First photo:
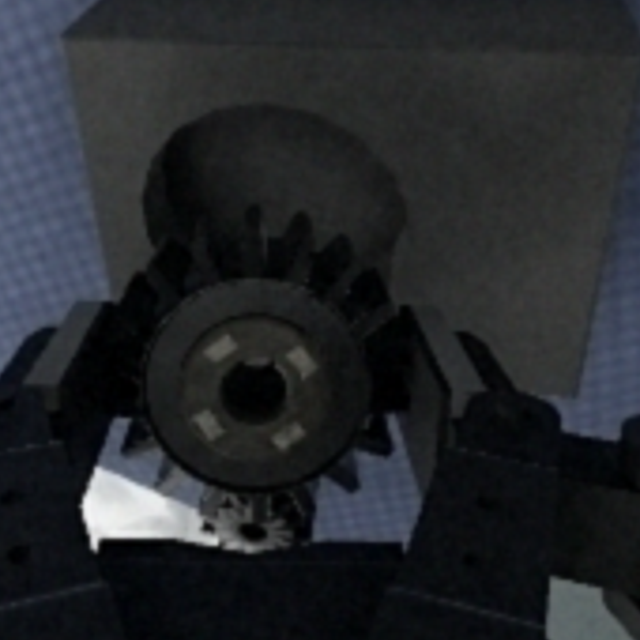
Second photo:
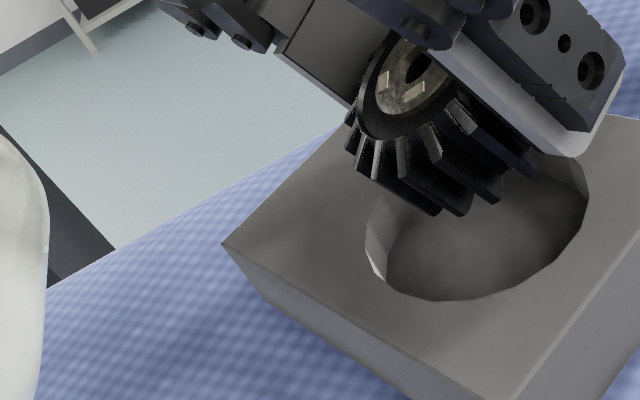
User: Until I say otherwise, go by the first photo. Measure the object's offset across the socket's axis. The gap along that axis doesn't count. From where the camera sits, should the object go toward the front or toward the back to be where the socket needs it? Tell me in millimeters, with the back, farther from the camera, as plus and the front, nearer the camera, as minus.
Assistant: -13.3 mm

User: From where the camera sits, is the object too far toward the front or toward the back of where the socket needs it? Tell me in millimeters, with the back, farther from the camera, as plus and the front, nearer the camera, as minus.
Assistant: +13.3 mm

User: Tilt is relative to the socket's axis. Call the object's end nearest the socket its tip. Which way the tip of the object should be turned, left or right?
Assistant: It should be turned to the right.

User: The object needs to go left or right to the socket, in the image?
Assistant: Left

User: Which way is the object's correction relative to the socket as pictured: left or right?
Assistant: Left

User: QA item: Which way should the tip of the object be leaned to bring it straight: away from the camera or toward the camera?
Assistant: The tip should be leaned 23° toward the camera.
